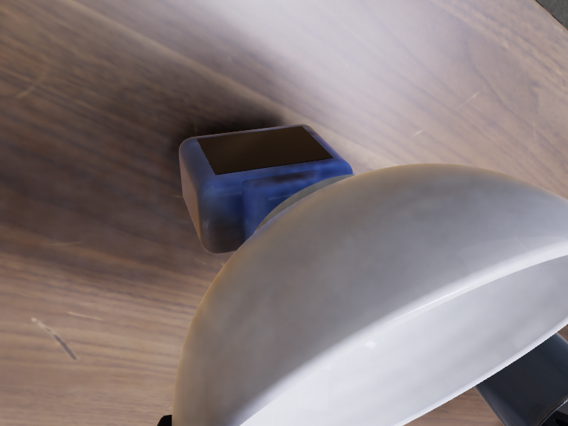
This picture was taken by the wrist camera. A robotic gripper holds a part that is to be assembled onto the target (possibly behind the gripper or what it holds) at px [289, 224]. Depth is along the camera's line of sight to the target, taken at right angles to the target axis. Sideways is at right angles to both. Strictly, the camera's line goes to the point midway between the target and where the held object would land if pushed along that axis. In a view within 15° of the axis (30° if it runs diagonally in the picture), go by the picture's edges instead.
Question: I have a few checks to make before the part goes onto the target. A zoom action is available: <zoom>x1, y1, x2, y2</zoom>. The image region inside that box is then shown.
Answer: <zoom>120, 76, 470, 426</zoom>
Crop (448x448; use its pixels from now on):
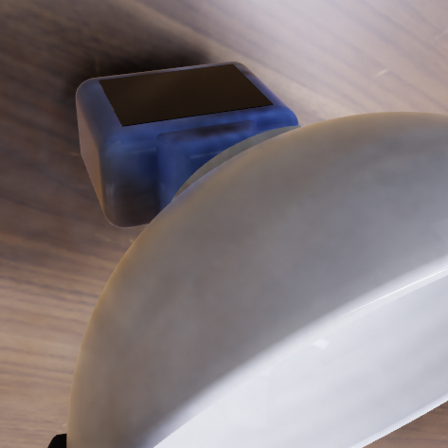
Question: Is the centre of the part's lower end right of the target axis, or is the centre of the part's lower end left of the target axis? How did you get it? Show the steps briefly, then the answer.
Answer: Leading end at (254, 192), target at (217, 190)
Gap along the axis ≈ 10.5 mm
Pushed straight on, it lands at (241, 174)
Its miss has a component of 28.4 px right
Scale that way ≈ 3.34 px/mm
Offset = 28.4 / 3.34 = 8.5 mm
Final answer: right
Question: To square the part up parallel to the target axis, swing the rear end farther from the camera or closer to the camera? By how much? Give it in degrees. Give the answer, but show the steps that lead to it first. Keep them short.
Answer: If it were straight, the part would be seen about 40° from end-on
It's seen about 62° from end-on
Its rear end leans 62 - 40 = 22° farther from the camera, so its leading end points closer to the camera
Final answer: closer, 22 degrees
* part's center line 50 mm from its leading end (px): (341, 347)
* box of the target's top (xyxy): [182, 141, 254, 237]
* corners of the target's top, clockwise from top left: (182, 152), (254, 141), (249, 224), (182, 237)
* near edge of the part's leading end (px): (222, 150)
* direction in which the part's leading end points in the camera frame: [-0.40, -0.76, 0.52]
